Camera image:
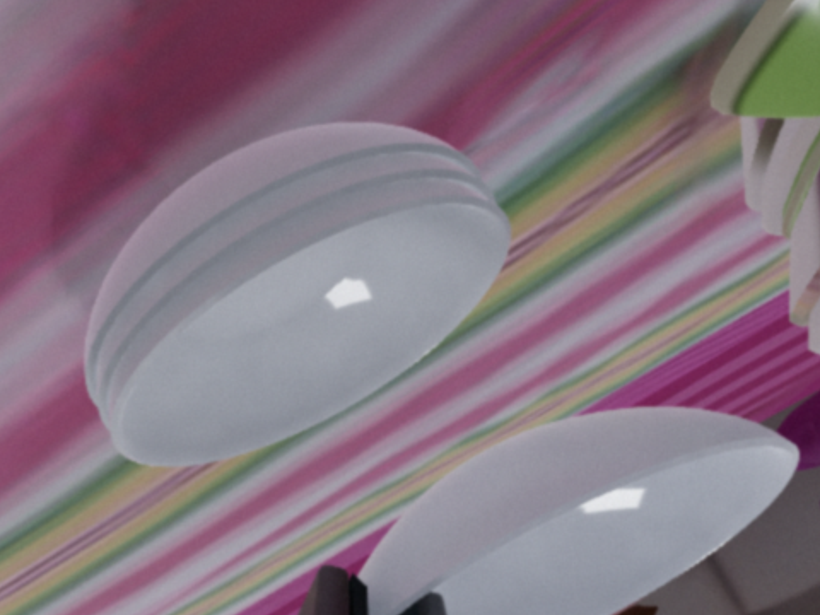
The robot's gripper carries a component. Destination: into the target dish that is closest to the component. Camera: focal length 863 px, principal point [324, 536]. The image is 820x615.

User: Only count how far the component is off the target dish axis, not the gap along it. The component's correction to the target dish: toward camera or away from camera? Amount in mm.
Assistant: Away from camera, 2 mm.
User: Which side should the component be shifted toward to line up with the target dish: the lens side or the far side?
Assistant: the far side
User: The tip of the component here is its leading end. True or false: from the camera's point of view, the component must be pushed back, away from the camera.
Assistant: True
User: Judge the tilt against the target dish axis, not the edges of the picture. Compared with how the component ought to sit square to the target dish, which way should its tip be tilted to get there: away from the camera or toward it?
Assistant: Toward it
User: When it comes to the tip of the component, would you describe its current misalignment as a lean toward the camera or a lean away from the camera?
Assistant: Away
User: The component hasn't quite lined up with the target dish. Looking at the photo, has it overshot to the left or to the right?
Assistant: It has overshot to the right.
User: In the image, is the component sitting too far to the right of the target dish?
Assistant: Yes
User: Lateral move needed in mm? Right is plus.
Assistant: -16 mm
